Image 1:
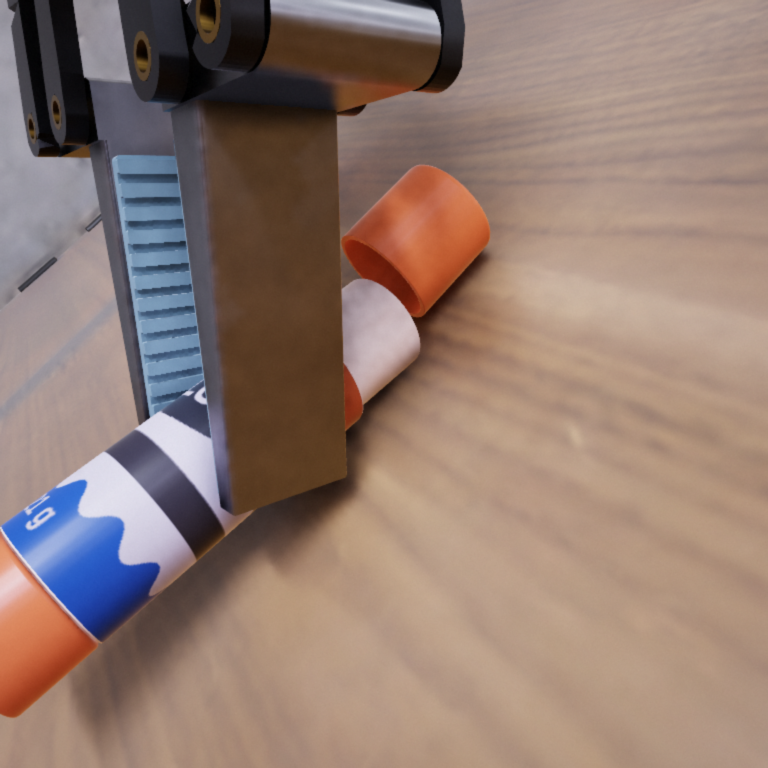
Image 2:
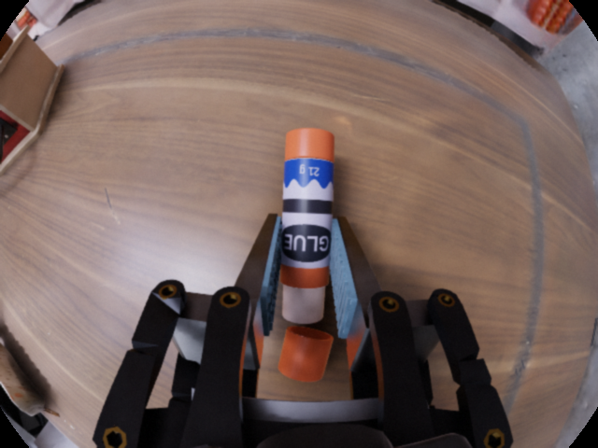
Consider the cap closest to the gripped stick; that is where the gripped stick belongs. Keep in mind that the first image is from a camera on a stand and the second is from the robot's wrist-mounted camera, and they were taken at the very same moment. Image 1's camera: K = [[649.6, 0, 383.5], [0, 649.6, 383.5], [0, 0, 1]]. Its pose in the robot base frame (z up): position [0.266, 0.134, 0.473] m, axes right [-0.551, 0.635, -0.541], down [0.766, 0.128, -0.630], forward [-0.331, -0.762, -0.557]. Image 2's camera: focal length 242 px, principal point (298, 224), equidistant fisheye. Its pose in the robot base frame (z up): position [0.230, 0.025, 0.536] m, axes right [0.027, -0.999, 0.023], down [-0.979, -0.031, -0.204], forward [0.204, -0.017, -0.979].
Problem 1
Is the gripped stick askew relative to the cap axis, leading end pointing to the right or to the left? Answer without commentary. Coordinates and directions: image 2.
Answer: Right
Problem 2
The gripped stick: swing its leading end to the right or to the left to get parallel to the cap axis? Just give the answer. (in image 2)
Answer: Left
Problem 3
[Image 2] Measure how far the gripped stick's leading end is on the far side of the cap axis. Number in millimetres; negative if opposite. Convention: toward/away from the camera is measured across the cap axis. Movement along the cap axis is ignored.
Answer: 4.2
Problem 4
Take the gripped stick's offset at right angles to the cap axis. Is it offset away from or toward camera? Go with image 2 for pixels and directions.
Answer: Away
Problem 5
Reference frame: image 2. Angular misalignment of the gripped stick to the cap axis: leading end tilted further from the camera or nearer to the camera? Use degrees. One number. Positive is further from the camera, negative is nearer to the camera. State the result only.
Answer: 16
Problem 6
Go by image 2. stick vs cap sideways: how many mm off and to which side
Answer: 6.2 mm, left
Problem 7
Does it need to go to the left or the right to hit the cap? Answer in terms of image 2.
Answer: right
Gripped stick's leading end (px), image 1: (382, 322)
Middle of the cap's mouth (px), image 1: (382, 277)
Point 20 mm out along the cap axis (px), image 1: (323, 339)
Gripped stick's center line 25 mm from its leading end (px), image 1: (302, 386)
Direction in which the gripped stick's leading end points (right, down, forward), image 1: [0.67, -0.58, 0.45]
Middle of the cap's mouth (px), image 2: (310, 332)
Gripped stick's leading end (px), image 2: (302, 315)
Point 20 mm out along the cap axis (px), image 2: (318, 298)
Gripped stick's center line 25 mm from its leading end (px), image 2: (304, 272)
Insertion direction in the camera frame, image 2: [-0.22, 0.95, -0.20]
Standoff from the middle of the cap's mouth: 8.3 mm
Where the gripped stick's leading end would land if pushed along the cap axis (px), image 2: (299, 328)
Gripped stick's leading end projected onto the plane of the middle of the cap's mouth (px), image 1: (406, 296)
